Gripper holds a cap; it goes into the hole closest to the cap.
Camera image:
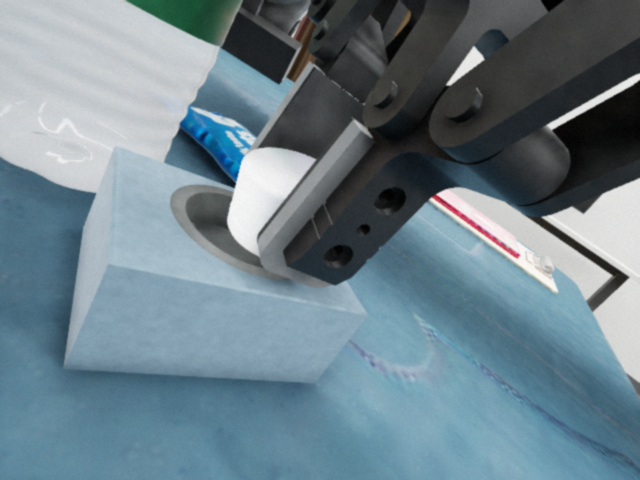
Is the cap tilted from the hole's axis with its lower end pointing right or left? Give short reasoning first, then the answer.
Lower end at (278, 232)
10 mm back along its center line: (290, 202)
If it were straight, that would be at (296, 203)
The difference has a component of 5.5 px left
At about 3.72 px/mm, that's 5.5 / 3.72 = 1.5 mm
Its top leans asin(1.5 / 10) = 9° that way, so its lower end points right
So: Right

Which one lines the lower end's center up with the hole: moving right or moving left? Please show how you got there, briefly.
Lower end at (278, 232), hole at (245, 228)
Gap along the axis ≈ 4.7 mm
Pushed straight in, it lands at (270, 244)
Its miss has a component of 30.4 px right
Scale that way ≈ 3.54 px/mm
Offset = 30.4 / 3.54 = 8.6 mm
So: Left

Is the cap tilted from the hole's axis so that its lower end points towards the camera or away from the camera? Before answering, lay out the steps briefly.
If it were straight, the cap would be seen about 67° from end-on
It's seen about 58° from end-on
Its top leans 67 - 58 = 9° towards the camera, so its lower end points away from the camera
So: Away
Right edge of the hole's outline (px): (298, 259)
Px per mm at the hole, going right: 3.6
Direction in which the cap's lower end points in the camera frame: [-0.37, 0.77, 0.52]
